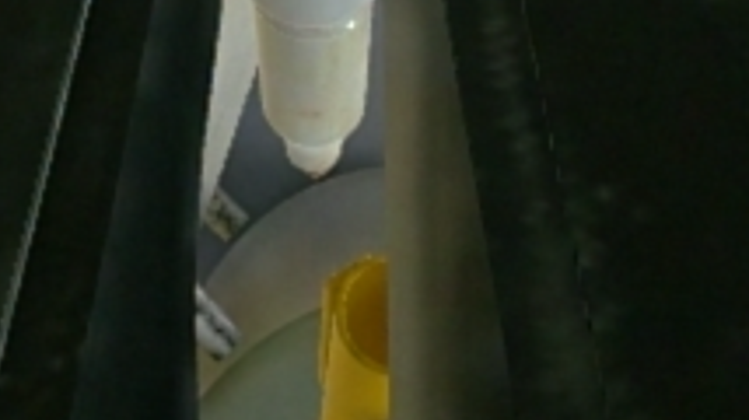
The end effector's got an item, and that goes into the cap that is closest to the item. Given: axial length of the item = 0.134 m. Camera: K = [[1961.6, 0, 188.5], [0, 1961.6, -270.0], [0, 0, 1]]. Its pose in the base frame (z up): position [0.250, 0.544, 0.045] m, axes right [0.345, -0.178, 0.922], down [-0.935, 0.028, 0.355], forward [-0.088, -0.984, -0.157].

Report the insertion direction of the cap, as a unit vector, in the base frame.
[-0.59, -0.80, 0.11]
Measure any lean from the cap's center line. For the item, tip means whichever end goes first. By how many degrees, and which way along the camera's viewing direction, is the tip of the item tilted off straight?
2° toward the camera
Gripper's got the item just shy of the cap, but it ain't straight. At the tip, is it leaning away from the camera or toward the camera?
Toward
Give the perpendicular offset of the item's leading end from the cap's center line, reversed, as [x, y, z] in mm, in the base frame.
[-2.5, 3.1, 9.3]
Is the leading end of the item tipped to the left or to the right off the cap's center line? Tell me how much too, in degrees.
right, 1 deg
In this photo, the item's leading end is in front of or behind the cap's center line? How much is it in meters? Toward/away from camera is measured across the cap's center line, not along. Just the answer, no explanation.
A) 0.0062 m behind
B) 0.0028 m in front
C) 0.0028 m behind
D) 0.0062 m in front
A
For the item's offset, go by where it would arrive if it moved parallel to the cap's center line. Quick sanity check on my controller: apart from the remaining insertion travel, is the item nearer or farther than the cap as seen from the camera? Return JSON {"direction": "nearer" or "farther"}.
{"direction": "farther"}
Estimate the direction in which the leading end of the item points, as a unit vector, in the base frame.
[-0.61, -0.78, 0.14]
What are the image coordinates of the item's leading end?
[313, 170]
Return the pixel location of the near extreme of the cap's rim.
[394, 368]
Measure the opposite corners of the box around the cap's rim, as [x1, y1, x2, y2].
[343, 260, 451, 368]
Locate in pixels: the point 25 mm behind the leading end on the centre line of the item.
[312, 26]
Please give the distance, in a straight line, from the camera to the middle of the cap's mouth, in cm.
17.7 cm
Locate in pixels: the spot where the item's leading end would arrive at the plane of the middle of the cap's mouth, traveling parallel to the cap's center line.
[311, 234]
